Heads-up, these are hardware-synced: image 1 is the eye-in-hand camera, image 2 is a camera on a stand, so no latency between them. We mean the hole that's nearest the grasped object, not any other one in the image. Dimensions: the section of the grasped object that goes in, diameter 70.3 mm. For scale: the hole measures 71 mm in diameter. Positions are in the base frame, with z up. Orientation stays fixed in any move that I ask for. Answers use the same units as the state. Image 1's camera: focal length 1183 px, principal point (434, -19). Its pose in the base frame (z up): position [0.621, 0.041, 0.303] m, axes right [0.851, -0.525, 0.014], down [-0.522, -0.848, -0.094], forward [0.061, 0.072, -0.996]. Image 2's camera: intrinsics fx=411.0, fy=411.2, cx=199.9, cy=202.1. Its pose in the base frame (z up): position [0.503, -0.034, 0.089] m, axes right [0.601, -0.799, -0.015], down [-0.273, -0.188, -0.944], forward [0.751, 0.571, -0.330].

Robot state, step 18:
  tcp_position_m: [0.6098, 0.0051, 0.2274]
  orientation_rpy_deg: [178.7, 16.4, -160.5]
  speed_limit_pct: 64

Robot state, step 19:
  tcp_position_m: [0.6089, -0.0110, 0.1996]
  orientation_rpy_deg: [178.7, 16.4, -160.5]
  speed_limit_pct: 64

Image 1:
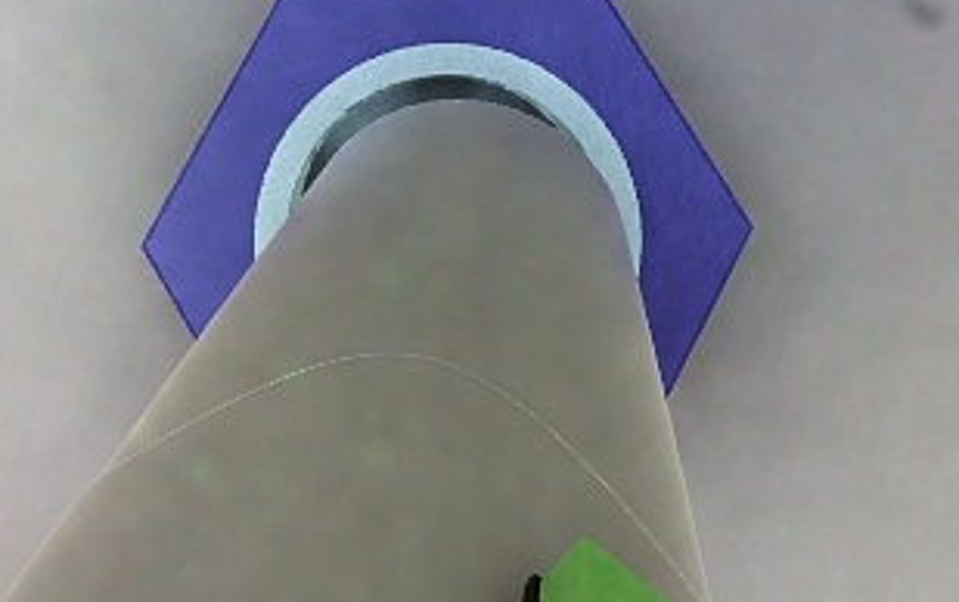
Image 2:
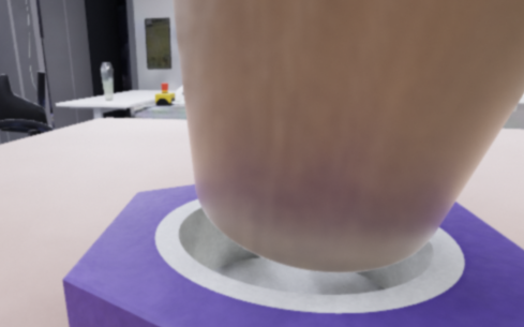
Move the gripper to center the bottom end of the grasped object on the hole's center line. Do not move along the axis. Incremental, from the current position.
[-0.0023, 0.0021, 0.0000]
